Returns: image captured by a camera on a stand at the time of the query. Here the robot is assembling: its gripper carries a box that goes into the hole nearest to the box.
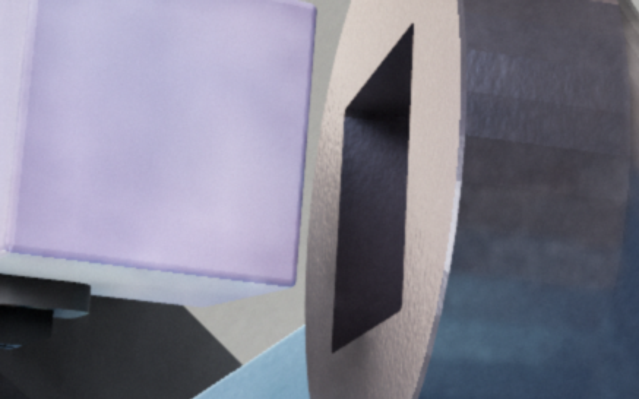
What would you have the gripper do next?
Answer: Tilt the box's rear end 9° away from the viewer, pivoting on its leading end. Roll it 5° anticlockwise, as seen from its rear end. Shift the box 3.6 mm toward the bottom of the picture and 4.3 mm toward the viewer. Then guide it straight in.
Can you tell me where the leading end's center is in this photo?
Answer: (259, 165)
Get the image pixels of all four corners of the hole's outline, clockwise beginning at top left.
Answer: (414, 20), (402, 309), (331, 354), (344, 105)
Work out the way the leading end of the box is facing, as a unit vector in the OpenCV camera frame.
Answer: [0.88, 0.11, 0.46]
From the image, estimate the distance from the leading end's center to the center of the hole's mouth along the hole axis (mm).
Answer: 21.2
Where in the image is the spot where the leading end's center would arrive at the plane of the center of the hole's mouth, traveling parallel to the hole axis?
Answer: (367, 178)
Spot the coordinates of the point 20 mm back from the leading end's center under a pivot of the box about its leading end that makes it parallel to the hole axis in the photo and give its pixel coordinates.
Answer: (153, 152)
